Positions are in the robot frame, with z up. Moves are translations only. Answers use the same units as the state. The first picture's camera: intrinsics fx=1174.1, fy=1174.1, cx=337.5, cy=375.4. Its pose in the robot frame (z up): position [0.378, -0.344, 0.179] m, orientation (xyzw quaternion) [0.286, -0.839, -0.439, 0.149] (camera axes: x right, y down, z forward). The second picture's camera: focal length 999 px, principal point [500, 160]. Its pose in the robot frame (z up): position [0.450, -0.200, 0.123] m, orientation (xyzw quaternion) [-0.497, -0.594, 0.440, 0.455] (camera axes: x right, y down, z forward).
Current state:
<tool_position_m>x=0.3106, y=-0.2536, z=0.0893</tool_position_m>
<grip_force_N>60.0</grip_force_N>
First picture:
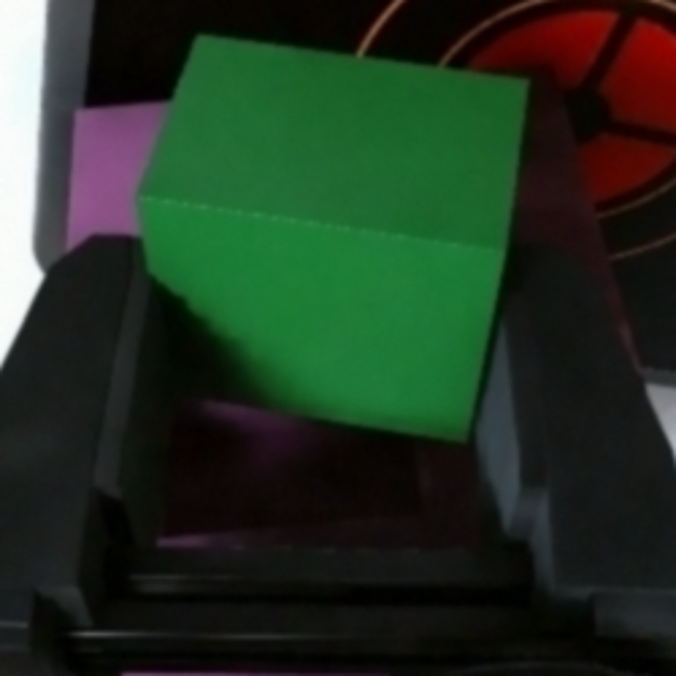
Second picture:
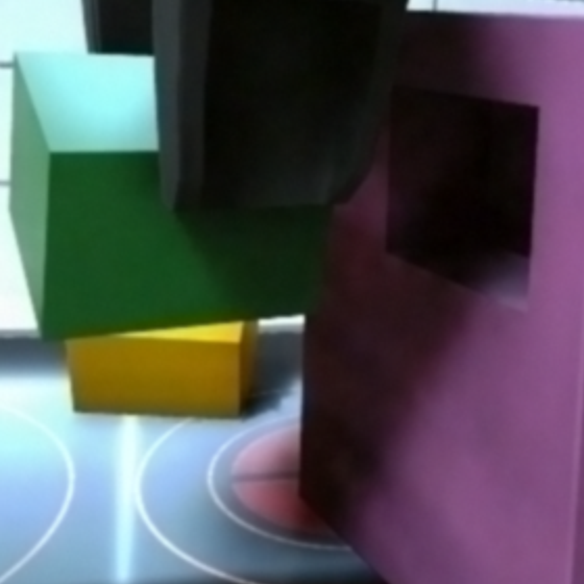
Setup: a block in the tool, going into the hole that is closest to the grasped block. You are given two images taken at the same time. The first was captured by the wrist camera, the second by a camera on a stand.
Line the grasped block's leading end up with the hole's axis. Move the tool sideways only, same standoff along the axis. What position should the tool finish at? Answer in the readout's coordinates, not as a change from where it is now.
x=0.3179, y=-0.2473, z=0.0890
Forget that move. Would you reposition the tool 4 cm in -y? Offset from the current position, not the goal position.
x=0.0000, y=-0.0400, z=0.0000
